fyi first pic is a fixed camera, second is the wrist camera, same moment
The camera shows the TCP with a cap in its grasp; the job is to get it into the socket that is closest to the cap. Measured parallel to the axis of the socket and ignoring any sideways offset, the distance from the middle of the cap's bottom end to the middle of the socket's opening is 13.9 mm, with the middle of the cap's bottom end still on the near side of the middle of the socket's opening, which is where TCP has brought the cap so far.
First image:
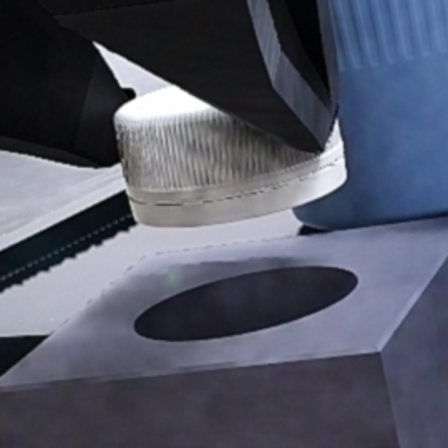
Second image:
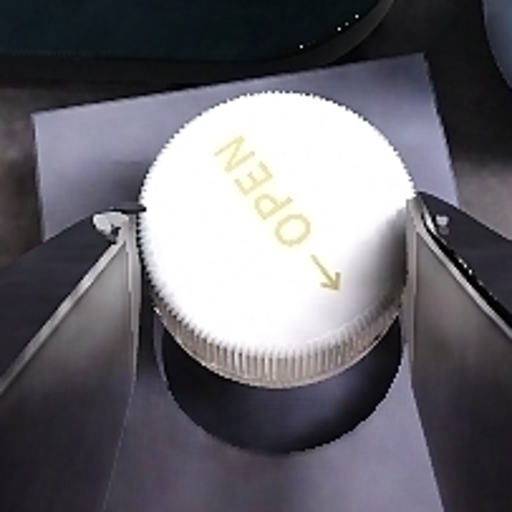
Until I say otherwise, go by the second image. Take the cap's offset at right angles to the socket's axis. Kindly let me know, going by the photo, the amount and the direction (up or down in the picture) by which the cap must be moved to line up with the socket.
Down, 4 mm

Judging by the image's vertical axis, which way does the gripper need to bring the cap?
Down

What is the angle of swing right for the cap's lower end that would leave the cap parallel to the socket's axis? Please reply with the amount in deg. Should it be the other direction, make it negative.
1
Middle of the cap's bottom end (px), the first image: (240, 196)
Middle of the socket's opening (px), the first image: (245, 302)
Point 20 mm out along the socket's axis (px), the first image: (214, 162)
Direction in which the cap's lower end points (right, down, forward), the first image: [0.19, 0.96, 0.21]
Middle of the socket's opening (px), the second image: (280, 324)
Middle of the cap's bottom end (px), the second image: (279, 259)
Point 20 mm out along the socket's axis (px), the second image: (275, 280)
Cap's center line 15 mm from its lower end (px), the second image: (278, 217)
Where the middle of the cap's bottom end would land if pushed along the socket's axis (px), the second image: (282, 291)
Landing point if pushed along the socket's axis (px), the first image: (260, 292)

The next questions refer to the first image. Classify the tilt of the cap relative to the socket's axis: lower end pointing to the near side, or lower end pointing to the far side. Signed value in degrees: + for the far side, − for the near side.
1

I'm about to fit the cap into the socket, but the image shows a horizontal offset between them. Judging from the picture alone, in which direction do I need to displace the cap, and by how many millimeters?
Left, 2 mm.
